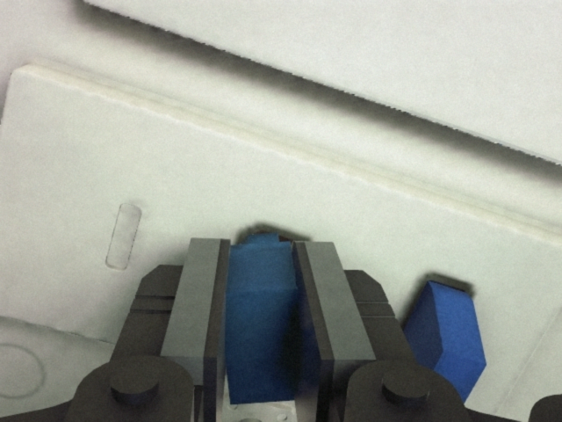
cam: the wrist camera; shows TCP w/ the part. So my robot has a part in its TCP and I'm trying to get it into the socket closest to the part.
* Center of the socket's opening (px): (261, 278)
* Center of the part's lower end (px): (260, 272)
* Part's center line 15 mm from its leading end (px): (261, 311)
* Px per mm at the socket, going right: 5.0
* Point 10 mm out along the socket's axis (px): (262, 304)
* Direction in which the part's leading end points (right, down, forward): [-0.05, -0.37, 0.93]
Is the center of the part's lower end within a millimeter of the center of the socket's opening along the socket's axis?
Yes
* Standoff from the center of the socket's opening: 0.7 mm
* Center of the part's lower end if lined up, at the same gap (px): (261, 280)
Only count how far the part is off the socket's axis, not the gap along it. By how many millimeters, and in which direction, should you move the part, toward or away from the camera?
1.8 mm away from the camera
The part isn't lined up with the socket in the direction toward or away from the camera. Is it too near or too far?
Too near
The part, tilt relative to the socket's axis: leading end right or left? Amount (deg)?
0°
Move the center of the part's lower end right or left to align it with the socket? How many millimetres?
0.2 mm right
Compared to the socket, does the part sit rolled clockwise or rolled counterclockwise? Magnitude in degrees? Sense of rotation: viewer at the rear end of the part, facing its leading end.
22° counterclockwise
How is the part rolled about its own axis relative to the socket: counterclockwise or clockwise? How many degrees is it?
22° counterclockwise
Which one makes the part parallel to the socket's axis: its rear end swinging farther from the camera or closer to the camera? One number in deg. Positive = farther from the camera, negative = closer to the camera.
1
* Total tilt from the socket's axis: 1°
